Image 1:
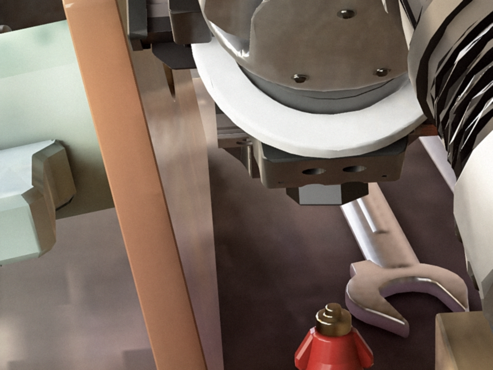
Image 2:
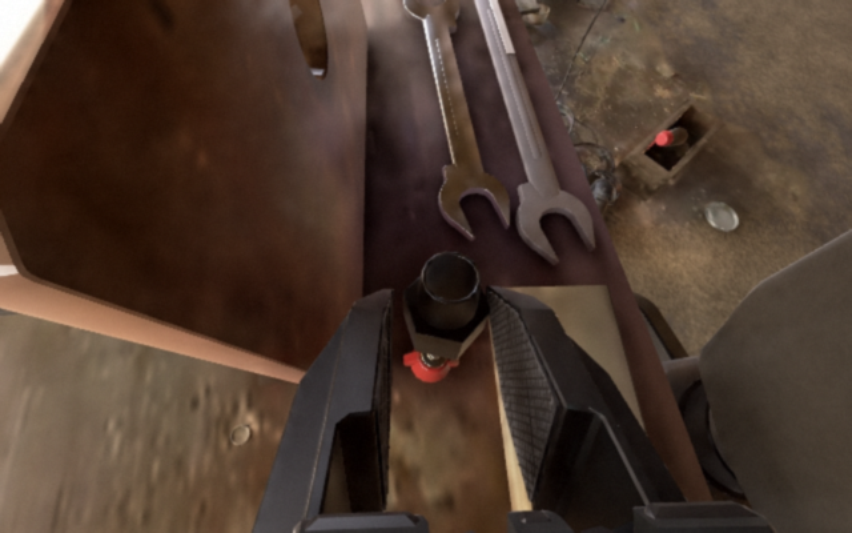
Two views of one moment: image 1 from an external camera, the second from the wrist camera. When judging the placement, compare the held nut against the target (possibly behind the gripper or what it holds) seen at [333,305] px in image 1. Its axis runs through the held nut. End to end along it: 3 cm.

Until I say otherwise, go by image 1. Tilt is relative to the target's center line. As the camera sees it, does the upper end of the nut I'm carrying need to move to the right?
Yes
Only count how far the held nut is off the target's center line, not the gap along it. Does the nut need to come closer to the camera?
Yes.
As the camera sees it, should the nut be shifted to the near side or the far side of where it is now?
the near side
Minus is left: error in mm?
-1.2 mm
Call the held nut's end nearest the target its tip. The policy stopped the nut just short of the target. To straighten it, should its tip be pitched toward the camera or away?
Its tip should be pitched away from the camera.
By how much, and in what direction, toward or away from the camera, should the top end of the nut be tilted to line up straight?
7° toward the camera
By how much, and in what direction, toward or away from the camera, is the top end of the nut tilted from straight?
7° away from the camera
